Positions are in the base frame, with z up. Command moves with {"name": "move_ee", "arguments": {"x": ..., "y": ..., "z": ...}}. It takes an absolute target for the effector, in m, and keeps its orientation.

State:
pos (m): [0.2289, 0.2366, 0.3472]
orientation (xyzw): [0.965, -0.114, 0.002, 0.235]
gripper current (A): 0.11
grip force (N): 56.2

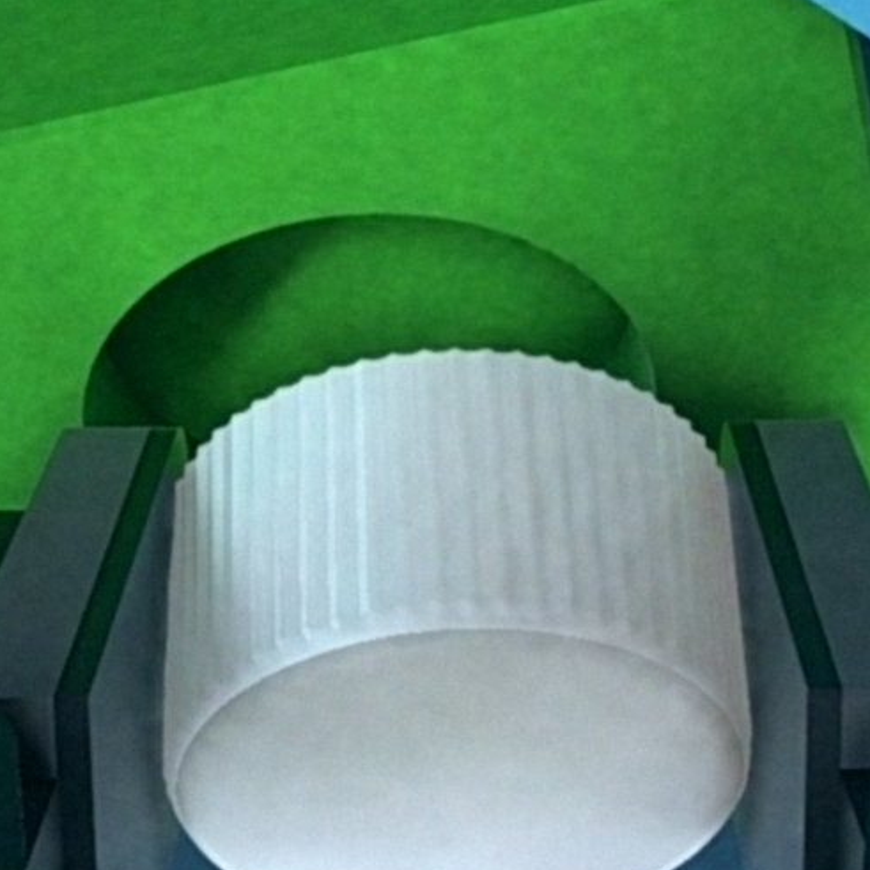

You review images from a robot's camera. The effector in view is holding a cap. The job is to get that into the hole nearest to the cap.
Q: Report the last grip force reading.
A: 56.2 N
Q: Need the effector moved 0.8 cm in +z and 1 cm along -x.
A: {"name": "move_ee", "arguments": {"x": 0.2189, "y": 0.2366, "z": 0.3552}}
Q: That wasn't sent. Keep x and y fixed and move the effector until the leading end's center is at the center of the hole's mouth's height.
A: {"name": "move_ee", "arguments": {"x": 0.2289, "y": 0.2366, "z": 0.3407}}
